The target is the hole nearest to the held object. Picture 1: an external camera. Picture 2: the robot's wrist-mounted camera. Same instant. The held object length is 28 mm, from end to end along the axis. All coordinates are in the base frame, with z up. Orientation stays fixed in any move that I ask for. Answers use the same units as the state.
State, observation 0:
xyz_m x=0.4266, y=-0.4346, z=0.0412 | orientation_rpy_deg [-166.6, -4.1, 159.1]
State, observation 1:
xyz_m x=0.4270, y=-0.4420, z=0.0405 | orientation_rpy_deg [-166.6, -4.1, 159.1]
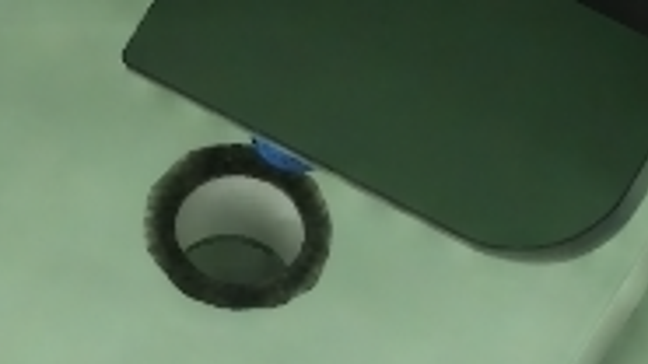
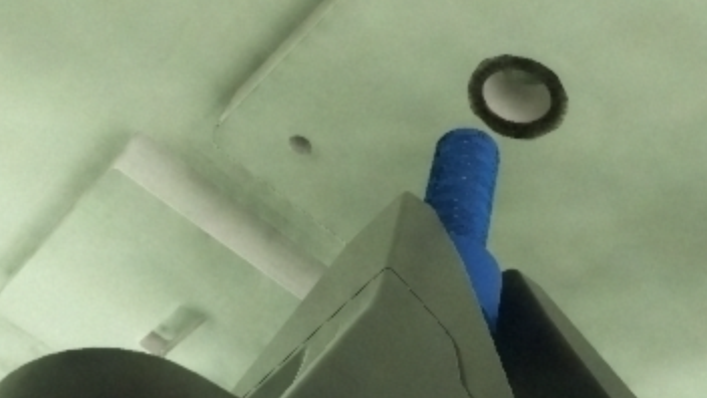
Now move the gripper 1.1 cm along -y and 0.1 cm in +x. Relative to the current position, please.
x=0.0010, y=-0.0110, z=0.0000

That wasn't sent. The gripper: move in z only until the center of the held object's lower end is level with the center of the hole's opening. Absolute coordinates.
x=0.4270, y=-0.4420, z=0.0327

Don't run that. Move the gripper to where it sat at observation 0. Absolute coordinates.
x=0.4266, y=-0.4346, z=0.0412
